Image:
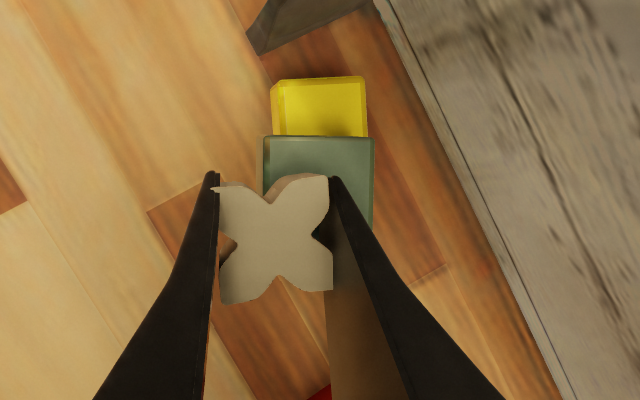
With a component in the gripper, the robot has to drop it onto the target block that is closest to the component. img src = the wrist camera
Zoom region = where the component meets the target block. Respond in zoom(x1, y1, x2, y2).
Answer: zoom(40, 20, 410, 390)
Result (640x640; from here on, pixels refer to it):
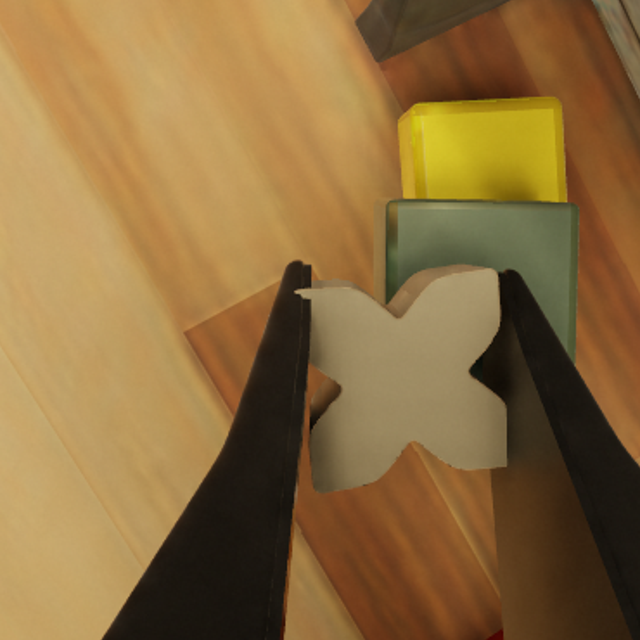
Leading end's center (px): (391, 356)
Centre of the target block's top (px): (484, 299)
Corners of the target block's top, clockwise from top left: (386, 199), (582, 202), (576, 394), (385, 397)
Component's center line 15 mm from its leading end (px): (399, 369)
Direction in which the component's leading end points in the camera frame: [-0.17, -0.07, 0.98]
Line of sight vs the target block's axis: 12°

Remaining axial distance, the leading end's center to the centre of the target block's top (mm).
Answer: Hard to tell from nearly end-on: about 1 to 17 mm. A look from the side would settle it.
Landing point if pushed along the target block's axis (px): (388, 352)
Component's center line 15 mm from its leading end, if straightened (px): (400, 375)

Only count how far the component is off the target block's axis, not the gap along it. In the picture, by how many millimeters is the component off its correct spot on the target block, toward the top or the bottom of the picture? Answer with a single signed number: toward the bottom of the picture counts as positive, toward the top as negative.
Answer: +7.7 mm

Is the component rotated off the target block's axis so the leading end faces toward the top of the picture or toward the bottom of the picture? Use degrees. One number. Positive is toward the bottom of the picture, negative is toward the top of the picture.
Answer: 3

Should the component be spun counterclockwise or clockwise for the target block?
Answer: Clockwise

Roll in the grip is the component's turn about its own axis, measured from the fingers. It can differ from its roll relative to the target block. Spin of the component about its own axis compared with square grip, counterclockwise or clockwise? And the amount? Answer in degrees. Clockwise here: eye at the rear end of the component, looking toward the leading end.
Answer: 9° counterclockwise
